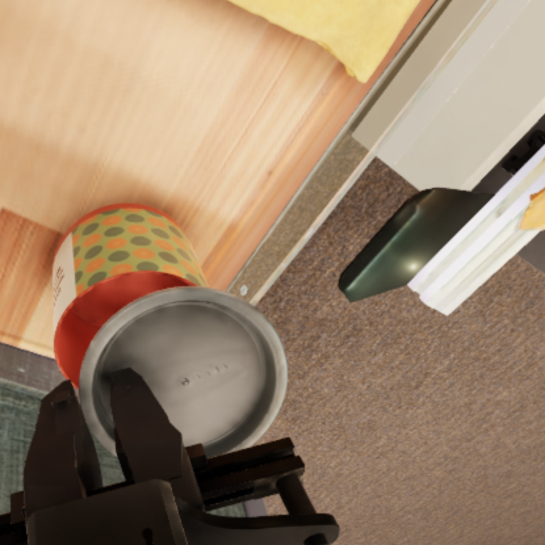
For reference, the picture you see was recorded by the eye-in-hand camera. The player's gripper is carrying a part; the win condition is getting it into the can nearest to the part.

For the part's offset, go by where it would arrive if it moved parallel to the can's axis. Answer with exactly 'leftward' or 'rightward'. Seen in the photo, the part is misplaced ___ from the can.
rightward
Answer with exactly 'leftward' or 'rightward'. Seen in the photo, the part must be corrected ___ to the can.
leftward
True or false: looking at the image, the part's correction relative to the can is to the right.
False
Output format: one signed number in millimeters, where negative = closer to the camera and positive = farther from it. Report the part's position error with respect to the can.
-5.4
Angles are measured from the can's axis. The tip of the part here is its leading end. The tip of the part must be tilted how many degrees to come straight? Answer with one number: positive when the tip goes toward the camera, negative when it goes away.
+16°
